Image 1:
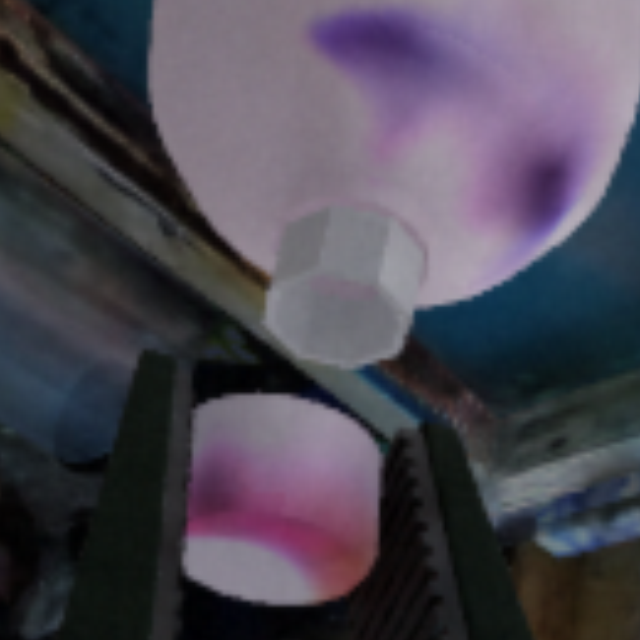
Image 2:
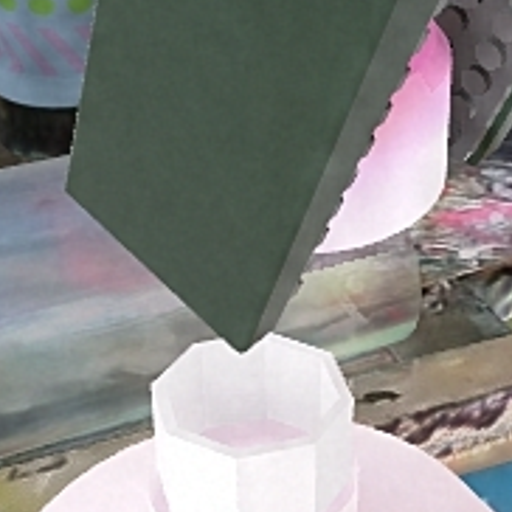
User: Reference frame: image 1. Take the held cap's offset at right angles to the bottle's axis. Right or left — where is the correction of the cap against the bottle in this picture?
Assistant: Right

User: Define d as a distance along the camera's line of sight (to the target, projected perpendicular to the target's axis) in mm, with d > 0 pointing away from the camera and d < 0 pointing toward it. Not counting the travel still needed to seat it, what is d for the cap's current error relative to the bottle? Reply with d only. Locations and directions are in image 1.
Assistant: -5.3

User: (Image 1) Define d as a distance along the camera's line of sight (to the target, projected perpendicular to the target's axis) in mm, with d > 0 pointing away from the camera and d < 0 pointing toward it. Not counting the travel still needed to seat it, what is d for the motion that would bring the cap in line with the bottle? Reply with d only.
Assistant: 5.3

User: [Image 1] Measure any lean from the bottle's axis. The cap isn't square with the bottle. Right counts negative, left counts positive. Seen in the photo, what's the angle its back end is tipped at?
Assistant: -6°
